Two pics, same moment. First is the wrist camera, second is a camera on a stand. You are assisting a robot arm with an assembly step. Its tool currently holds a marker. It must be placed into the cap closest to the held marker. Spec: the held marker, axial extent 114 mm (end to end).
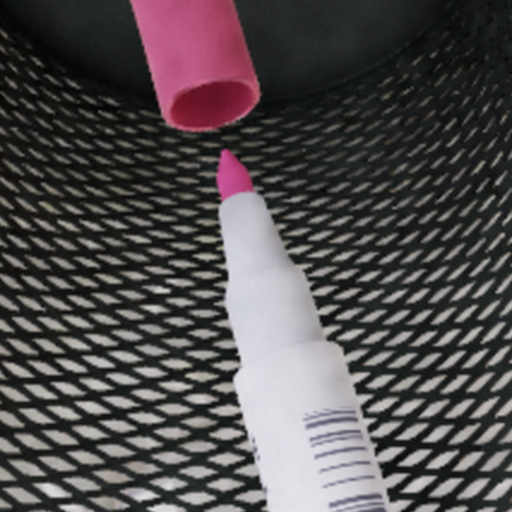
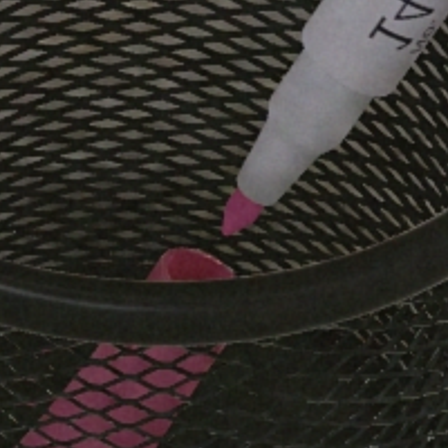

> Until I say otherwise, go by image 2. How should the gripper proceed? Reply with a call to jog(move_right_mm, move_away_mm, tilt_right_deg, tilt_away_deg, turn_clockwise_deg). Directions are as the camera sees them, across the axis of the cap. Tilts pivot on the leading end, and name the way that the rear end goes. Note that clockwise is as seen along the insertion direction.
jog(1.4, 0.7, 0, 0, 0)
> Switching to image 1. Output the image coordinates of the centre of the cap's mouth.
(212, 104)
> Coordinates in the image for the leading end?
(225, 151)
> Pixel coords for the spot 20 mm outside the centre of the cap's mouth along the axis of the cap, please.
(259, 270)
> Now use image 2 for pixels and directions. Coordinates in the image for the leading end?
(225, 233)
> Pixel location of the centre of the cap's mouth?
(206, 283)
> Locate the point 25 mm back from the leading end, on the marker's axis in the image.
(352, 53)
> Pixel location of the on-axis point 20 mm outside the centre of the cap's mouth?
(304, 144)
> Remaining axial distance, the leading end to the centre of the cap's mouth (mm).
6.7 mm
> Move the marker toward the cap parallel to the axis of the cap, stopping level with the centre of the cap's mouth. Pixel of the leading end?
(193, 278)
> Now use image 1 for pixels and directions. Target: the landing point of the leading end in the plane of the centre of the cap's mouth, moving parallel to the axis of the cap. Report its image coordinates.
(209, 97)
